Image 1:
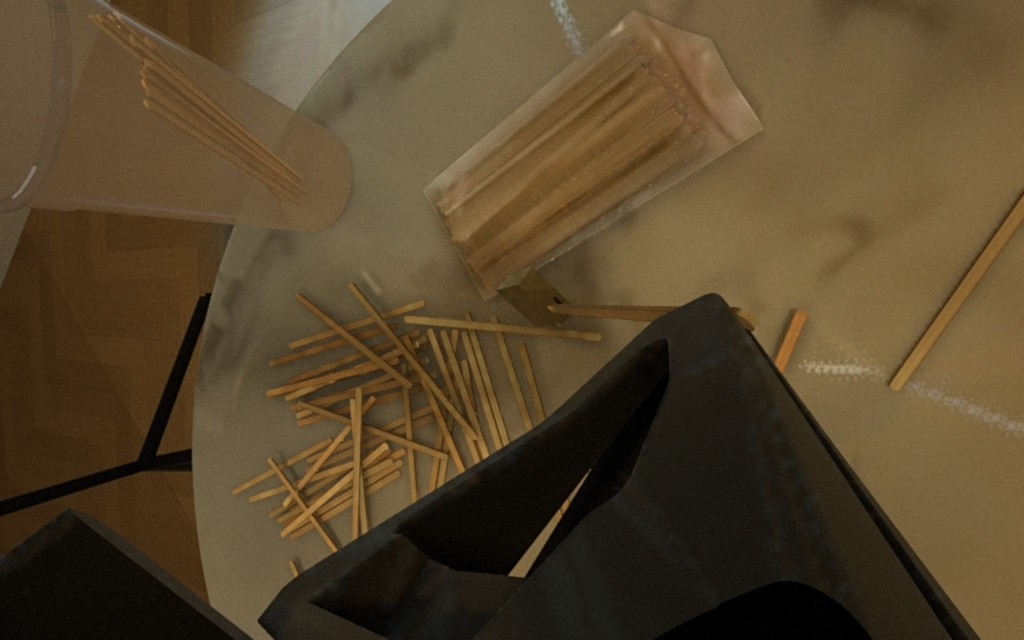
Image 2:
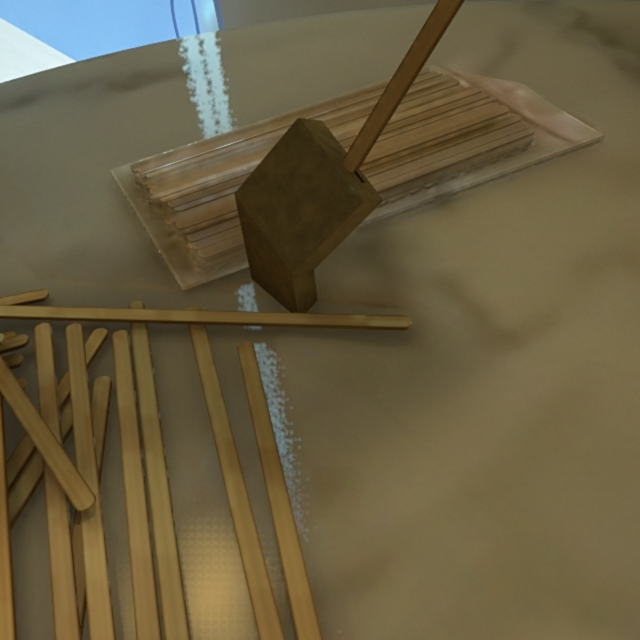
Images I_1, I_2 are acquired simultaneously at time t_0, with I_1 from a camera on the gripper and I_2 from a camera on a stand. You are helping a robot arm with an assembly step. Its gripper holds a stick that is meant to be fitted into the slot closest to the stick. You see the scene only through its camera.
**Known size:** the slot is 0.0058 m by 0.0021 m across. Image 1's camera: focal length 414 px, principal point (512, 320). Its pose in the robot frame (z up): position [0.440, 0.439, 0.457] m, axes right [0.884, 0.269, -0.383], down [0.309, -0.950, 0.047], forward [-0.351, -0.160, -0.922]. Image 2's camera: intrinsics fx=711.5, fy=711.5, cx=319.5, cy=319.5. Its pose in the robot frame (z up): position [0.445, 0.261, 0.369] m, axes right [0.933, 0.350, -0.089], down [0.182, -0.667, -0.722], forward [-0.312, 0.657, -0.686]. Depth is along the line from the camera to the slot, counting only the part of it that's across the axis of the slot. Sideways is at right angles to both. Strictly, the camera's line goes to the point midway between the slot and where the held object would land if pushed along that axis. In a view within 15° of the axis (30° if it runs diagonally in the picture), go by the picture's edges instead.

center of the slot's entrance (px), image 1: (557, 301)
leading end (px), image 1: (550, 308)
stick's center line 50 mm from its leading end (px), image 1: (585, 310)
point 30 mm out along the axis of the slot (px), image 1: (591, 296)
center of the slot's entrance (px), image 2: (357, 175)
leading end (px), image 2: (347, 169)
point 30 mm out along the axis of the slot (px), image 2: (434, 94)
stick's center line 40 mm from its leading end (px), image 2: (428, 38)
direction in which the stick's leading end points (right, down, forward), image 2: [-0.45, 0.63, 0.63]
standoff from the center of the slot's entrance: 1.1 mm
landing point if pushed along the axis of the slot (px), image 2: (345, 171)
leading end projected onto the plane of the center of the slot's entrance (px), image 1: (549, 308)

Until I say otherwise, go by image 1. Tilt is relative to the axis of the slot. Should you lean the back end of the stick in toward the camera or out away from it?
away

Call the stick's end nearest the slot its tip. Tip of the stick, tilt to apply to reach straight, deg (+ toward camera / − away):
13°

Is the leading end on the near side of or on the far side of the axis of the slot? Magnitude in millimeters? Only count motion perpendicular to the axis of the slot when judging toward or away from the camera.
near side, 4.9 mm

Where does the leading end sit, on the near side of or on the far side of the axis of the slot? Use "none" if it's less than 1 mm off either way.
near side

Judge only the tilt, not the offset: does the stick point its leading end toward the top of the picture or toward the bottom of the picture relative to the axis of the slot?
up

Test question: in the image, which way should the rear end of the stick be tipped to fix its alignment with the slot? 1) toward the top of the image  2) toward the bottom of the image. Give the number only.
1

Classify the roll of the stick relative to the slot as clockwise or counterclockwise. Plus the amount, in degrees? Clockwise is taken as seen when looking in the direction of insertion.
0 degrees

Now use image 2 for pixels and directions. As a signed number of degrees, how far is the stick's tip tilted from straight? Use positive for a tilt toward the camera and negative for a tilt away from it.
-8°

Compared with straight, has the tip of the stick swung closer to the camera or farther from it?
farther

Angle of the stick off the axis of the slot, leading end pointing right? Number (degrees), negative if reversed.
10

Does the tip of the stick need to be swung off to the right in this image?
No.

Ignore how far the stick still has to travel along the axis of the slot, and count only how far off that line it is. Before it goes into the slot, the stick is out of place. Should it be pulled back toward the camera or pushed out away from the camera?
Pushed out
